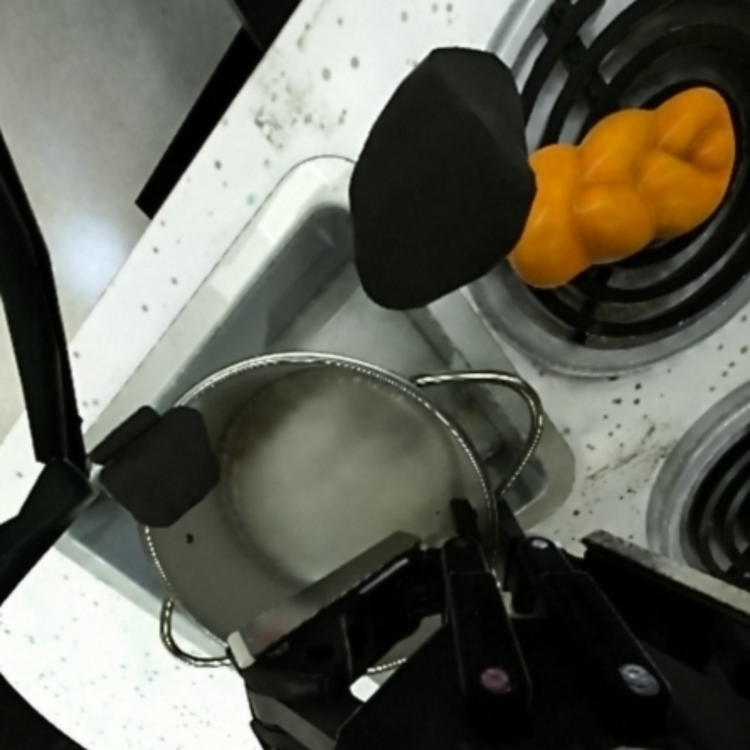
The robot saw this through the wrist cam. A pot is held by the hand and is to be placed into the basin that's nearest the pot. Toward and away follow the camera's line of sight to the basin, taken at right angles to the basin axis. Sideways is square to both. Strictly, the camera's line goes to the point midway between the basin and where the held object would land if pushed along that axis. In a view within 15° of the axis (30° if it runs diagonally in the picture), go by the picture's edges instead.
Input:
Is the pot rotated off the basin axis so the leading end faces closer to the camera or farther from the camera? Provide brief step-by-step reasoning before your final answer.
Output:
Leading end at (344, 488)
50 mm back along its center line: (327, 532)
If it were straight, that would be at (323, 538)
The difference has a component of 7.3 px closer to the camera
At about 2.18 px/mm, that's 7.3 / 2.18 = 3.3 mm
Its rear end leans asin(3.3 / 50) = 4° that way, so its leading end points farther from the camera
Answer: Farther
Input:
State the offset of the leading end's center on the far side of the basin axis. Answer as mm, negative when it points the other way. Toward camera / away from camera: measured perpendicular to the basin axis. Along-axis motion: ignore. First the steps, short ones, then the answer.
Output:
Leading end at (344, 488), basin at (294, 505)
Gap along the axis ≈ 7.0 mm
Pushed straight in, it lands at (346, 483)
Its miss has a component of 44.5 px closer to the camera
Scale that way ≈ 1.69 px/mm
Offset = 44.5 / 1.69 = 26.3 mm
Answer: -26.3
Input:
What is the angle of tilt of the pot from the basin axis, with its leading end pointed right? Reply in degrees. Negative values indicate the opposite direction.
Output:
0
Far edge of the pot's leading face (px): (300, 565)
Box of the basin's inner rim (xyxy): [50, 182, 559, 682]
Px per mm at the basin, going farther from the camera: 1.6
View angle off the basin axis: 30°
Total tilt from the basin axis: 4°
